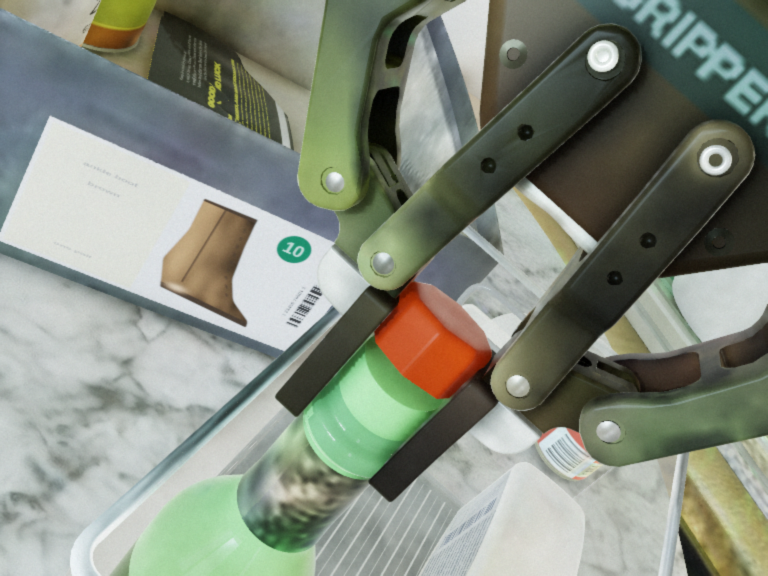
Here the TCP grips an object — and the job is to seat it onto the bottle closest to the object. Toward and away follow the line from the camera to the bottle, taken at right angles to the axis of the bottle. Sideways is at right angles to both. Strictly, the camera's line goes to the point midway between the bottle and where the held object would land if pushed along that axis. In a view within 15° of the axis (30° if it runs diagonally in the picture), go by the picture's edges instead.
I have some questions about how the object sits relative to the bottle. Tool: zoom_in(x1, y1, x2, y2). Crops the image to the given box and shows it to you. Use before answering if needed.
zoom_in(340, 280, 500, 440)
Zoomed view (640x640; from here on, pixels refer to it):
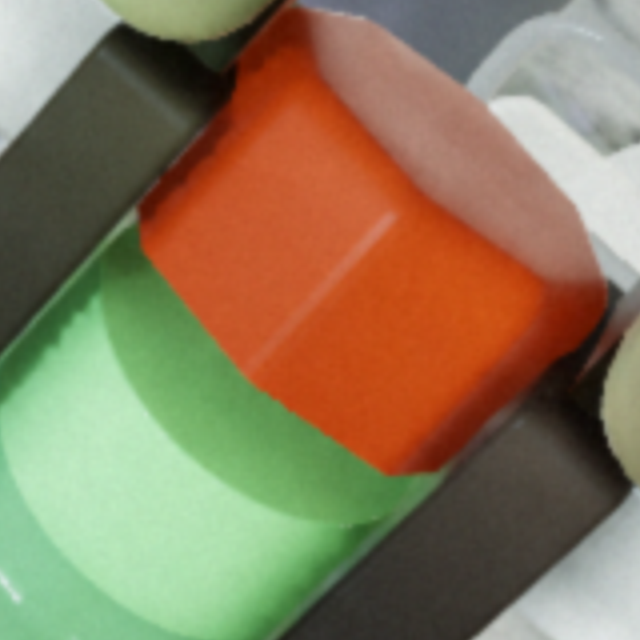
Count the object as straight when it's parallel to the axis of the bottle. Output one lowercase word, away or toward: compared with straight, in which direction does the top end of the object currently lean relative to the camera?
away
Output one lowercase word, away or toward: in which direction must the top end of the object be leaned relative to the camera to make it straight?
toward
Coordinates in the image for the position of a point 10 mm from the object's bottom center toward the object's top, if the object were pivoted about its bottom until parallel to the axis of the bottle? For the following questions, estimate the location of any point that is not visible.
[400, 205]
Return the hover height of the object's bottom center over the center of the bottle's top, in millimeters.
3.6 mm
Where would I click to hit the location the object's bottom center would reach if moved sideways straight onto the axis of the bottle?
[300, 323]
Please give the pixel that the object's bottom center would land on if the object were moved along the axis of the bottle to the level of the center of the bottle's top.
[260, 357]
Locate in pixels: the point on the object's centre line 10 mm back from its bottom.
[414, 190]
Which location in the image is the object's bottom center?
[296, 318]
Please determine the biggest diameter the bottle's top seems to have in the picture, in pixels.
391 px
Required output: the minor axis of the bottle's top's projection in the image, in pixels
229 px
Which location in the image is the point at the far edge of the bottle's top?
[338, 282]
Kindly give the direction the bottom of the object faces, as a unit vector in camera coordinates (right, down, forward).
[-0.63, 0.72, 0.30]
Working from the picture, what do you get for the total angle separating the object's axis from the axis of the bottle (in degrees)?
15 degrees
